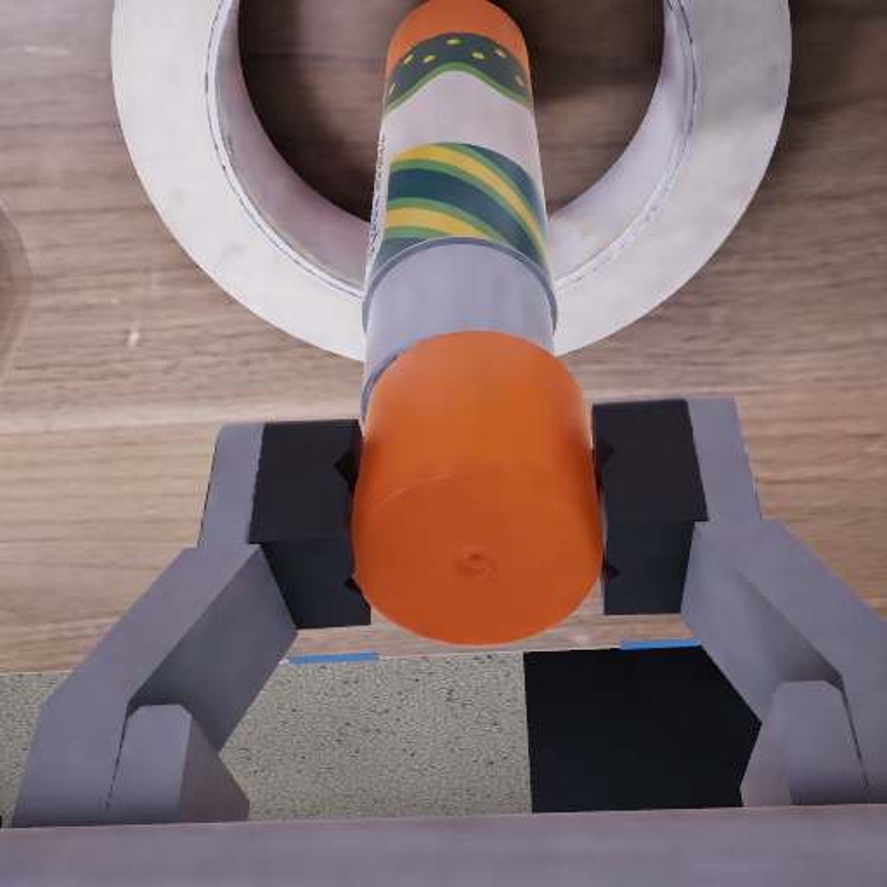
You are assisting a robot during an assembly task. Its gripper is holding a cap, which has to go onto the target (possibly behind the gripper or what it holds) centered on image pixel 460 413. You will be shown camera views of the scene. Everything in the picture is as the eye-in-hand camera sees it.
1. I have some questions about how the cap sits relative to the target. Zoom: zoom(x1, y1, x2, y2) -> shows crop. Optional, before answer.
zoom(280, 250, 710, 680)
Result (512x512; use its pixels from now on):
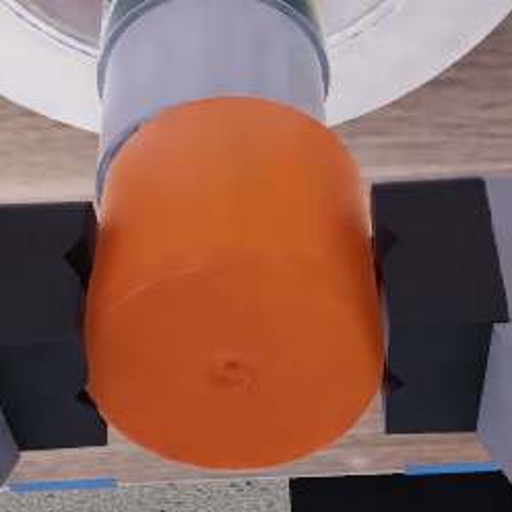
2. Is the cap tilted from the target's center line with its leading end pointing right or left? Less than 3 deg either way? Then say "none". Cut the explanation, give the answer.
none
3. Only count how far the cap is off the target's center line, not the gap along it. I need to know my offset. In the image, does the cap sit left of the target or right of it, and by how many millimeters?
Right of it, 1.9 mm
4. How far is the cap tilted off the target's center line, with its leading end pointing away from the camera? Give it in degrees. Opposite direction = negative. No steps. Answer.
7
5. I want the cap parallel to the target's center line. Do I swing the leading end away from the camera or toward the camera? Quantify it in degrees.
7 deg toward
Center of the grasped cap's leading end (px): (233, 207)
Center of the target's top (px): (214, 195)
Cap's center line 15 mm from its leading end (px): (232, 303)
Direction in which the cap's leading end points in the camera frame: [0.03, -0.60, 0.80]
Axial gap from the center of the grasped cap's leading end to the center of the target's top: 2.1 mm
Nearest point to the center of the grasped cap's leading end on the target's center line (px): (214, 208)
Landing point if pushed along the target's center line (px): (233, 194)
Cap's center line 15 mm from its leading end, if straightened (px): (235, 318)
